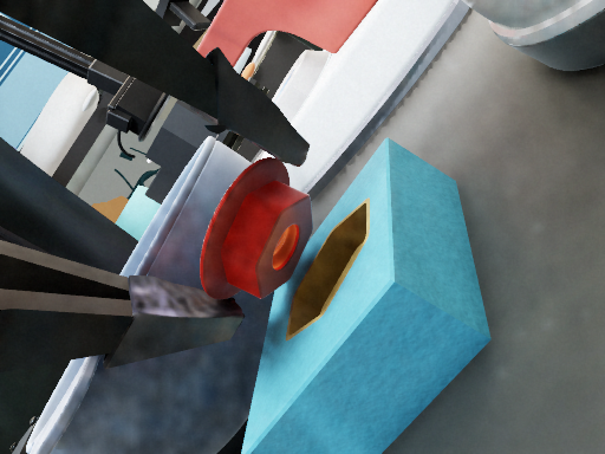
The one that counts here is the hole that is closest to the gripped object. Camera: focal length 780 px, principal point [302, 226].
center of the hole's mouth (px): [327, 268]
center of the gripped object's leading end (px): [286, 247]
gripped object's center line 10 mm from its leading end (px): [251, 231]
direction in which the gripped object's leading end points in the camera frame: [0.85, 0.38, -0.36]
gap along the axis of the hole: 7.7 mm
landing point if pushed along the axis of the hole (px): [313, 263]

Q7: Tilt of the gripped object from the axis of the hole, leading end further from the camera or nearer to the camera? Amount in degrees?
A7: 32° nearer

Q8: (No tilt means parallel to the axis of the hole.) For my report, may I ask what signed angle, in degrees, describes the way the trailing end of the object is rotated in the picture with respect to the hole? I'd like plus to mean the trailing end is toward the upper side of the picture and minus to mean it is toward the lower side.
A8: -5°

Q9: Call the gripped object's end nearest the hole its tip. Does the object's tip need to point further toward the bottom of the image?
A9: Yes

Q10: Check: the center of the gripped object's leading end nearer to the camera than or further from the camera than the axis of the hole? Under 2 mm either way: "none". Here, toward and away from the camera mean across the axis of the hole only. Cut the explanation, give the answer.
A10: further

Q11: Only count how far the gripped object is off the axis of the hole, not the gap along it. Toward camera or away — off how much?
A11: 14.1 mm away from the camera.
